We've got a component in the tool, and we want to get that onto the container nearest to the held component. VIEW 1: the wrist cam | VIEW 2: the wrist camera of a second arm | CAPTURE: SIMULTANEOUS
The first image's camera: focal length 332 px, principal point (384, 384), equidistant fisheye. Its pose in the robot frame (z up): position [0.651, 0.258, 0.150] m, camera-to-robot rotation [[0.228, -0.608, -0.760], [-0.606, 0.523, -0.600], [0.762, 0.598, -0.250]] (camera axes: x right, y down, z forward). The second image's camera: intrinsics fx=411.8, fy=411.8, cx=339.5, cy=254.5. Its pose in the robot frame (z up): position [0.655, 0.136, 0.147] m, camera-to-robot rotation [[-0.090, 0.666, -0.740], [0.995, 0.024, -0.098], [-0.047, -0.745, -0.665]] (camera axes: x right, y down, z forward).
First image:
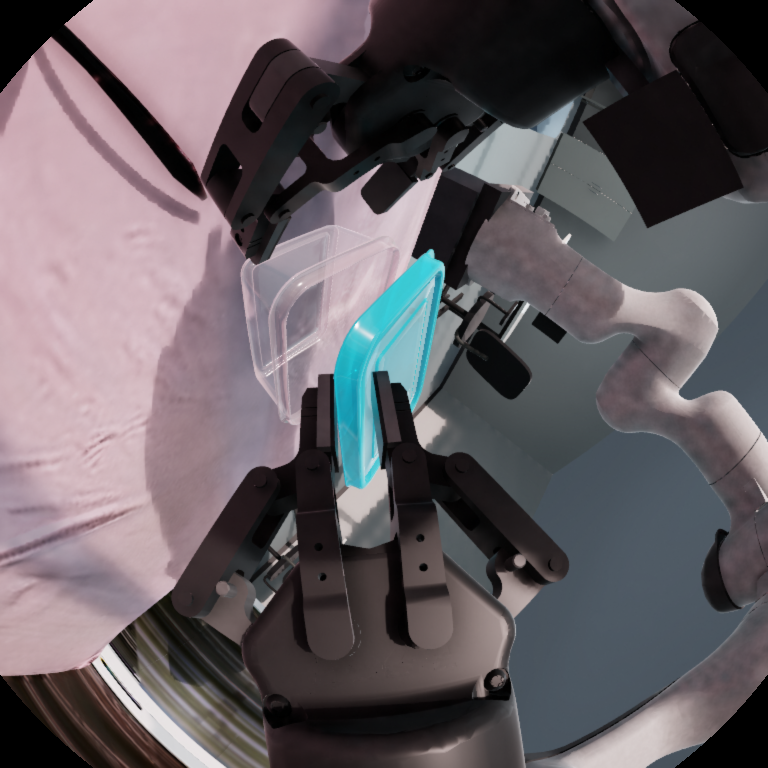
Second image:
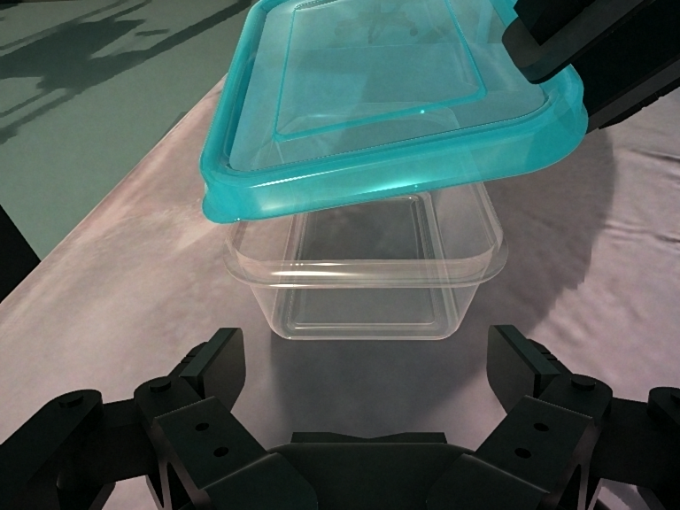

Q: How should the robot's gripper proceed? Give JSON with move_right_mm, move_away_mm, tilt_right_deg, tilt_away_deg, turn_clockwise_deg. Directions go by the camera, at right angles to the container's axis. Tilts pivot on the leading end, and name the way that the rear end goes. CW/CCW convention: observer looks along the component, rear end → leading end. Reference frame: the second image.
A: {"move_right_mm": -3.9, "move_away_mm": 4.3, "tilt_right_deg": 10, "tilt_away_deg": 10, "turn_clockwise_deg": 1}
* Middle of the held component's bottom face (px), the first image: (387, 380)
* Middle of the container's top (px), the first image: (341, 343)
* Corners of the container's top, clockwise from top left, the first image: (281, 299), (406, 238), (371, 366), (290, 433)
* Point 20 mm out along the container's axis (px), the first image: (362, 360)
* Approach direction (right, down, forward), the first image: [-0.76, -0.60, 0.25]
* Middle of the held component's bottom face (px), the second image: (370, 62)
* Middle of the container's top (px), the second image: (361, 161)
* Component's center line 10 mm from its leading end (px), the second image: (365, 35)
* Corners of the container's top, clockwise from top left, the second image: (274, 105), (450, 100), (518, 262), (212, 265)
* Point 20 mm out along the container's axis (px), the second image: (361, 118)
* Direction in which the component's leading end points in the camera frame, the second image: [0.23, 0.61, 0.76]
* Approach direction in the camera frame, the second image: [0.05, 0.75, 0.67]
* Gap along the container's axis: 43.1 mm
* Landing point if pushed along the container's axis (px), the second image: (370, 166)
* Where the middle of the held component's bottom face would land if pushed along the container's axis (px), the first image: (337, 342)

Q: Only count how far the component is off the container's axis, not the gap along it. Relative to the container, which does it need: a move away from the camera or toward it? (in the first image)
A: away

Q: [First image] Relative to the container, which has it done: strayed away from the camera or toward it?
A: toward
